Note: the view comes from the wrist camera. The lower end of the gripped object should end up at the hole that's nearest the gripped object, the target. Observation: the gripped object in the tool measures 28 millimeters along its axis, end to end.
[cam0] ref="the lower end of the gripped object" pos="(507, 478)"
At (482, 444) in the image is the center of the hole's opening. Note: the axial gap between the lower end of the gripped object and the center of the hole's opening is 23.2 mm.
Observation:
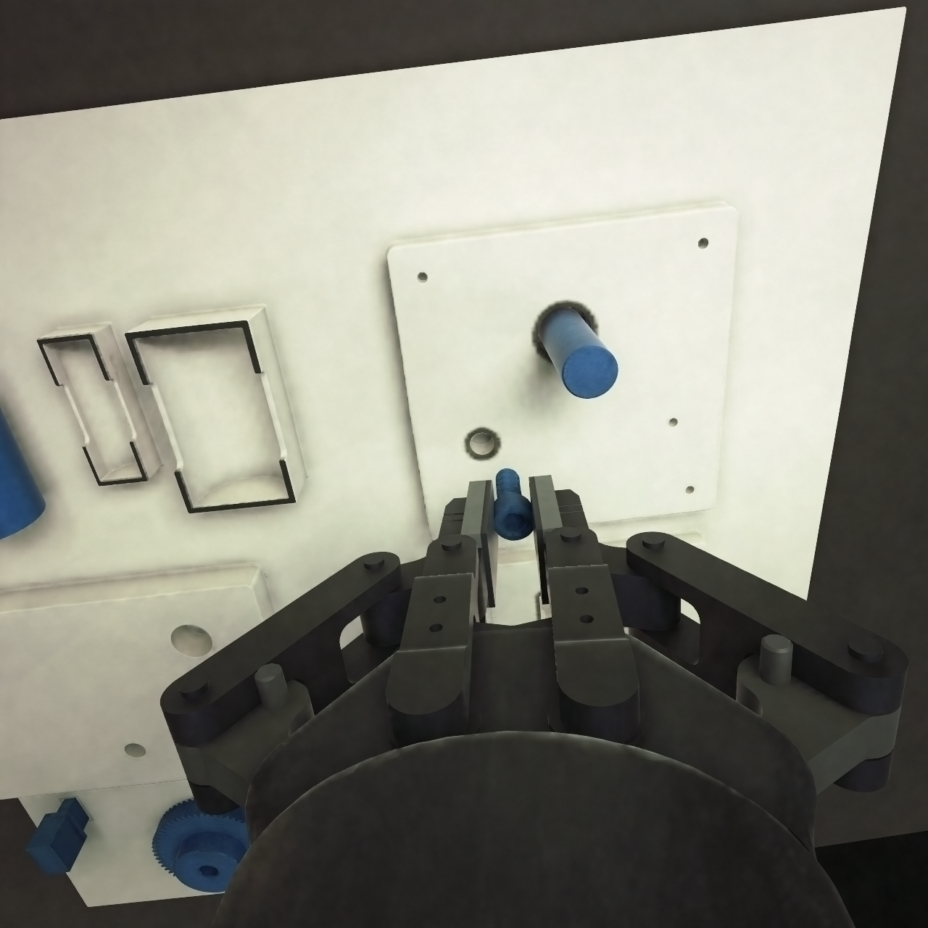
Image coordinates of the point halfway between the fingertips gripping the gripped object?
(513, 517)
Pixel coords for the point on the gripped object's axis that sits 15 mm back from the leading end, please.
(510, 501)
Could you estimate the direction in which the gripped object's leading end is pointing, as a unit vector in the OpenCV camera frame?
[-0.01, -0.45, 0.89]
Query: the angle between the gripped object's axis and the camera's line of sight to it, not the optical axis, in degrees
29
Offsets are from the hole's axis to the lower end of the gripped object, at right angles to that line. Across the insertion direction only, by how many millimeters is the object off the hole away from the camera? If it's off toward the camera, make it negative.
+2.9 mm
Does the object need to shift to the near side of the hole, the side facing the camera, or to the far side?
near
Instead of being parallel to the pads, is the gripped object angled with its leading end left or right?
left
